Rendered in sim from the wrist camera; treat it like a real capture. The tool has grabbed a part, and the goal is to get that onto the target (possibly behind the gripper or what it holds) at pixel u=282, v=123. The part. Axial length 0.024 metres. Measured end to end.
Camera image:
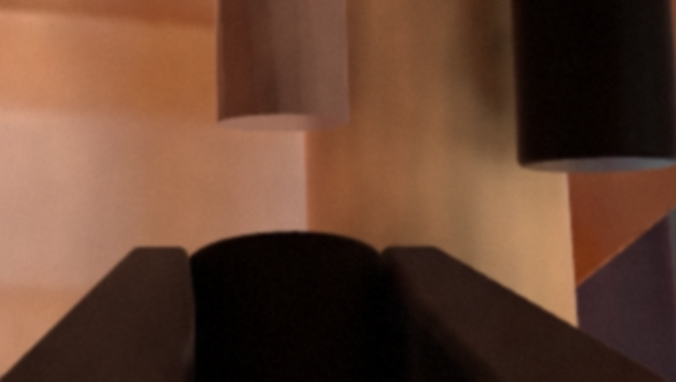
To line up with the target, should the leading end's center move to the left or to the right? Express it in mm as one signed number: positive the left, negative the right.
-0.1
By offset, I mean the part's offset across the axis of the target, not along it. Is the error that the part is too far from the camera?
No
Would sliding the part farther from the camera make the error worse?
No
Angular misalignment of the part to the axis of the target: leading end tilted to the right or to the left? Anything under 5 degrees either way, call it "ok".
ok
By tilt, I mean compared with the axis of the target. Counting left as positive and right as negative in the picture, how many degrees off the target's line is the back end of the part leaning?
-2°
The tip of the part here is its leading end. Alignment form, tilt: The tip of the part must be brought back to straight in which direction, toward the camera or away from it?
The tip must be brought back 14° toward the camera.
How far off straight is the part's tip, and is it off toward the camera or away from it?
14°, away from the camera
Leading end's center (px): [283, 257]
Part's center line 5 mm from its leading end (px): [286, 325]
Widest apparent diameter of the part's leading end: 197 px
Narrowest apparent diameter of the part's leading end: 56 px
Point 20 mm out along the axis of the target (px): [287, 374]
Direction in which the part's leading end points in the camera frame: [-0.01, -0.88, 0.47]
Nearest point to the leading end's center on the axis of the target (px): [285, 262]
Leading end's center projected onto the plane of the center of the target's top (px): [280, 107]
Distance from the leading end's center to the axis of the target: 9.5 mm
